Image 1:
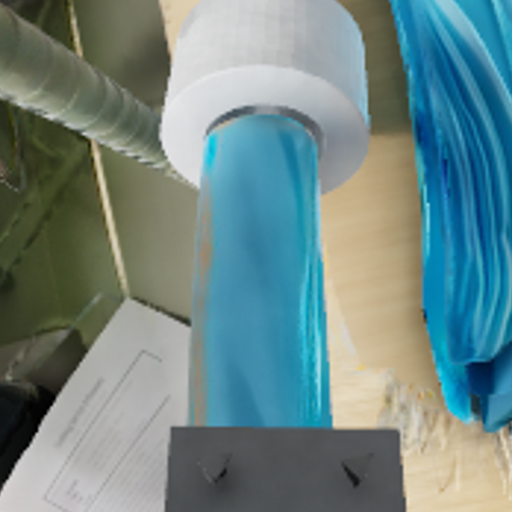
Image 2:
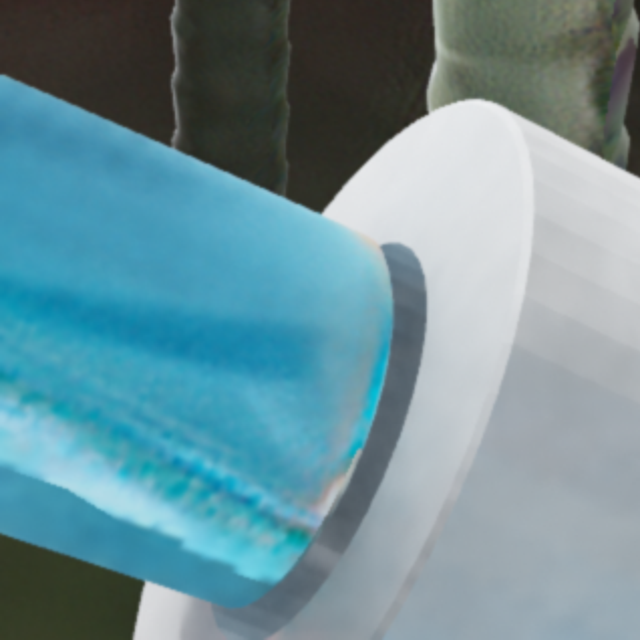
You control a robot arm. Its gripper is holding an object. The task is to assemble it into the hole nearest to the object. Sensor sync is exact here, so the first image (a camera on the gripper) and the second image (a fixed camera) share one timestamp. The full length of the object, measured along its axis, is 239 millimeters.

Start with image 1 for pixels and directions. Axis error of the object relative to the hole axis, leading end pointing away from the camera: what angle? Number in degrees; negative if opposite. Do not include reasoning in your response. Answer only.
-1

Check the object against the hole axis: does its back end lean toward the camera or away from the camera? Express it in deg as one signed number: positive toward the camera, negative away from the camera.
-1
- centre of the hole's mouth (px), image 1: (264, 143)
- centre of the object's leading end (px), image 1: (259, 146)
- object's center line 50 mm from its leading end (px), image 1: (260, 274)
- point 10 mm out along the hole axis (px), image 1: (263, 166)
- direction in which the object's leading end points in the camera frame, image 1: [-0.01, -0.92, 0.39]
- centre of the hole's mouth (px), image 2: (315, 437)
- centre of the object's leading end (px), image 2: (305, 418)
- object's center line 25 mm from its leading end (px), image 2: (56, 326)
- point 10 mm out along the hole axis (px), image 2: (220, 395)
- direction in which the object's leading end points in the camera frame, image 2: [0.80, 0.39, 0.45]
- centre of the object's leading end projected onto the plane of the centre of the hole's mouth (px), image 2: (317, 423)
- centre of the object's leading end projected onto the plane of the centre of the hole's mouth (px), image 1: (259, 143)

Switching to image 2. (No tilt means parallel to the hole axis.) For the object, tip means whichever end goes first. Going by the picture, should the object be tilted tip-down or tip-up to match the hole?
tip-down

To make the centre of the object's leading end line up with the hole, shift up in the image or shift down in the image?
down
